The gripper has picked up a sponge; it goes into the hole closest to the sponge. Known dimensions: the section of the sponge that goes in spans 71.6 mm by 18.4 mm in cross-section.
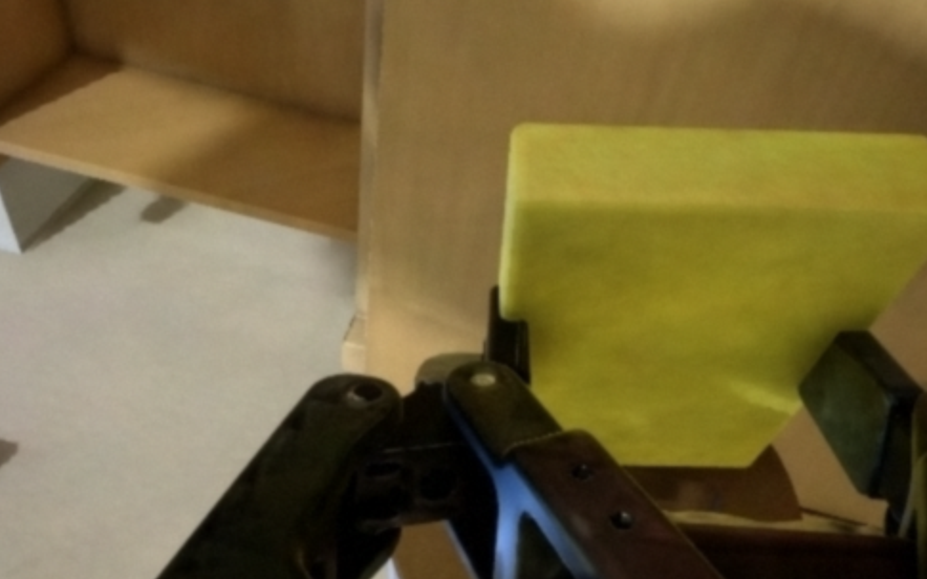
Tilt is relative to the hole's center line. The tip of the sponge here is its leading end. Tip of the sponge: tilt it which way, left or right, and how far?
3° to the right
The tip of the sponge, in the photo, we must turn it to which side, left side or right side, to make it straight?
right
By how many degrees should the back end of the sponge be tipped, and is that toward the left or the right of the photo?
3°, toward the left.
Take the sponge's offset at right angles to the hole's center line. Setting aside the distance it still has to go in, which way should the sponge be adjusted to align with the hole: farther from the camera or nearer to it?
Nearer
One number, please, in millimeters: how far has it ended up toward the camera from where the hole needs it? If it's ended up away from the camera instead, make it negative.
-7.8 mm
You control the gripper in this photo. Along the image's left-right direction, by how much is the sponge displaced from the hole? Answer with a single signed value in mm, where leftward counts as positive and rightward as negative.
-2.4 mm
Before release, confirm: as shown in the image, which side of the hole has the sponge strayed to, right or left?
Right
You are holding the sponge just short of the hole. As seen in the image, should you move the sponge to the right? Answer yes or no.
No
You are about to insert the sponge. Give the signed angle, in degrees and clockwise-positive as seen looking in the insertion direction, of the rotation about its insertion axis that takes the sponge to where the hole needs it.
+12°
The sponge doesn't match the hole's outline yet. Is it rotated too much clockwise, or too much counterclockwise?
It's rotated too much counterclockwise.
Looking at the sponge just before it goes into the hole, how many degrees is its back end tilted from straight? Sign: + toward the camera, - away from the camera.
+12°
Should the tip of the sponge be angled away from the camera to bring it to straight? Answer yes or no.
no
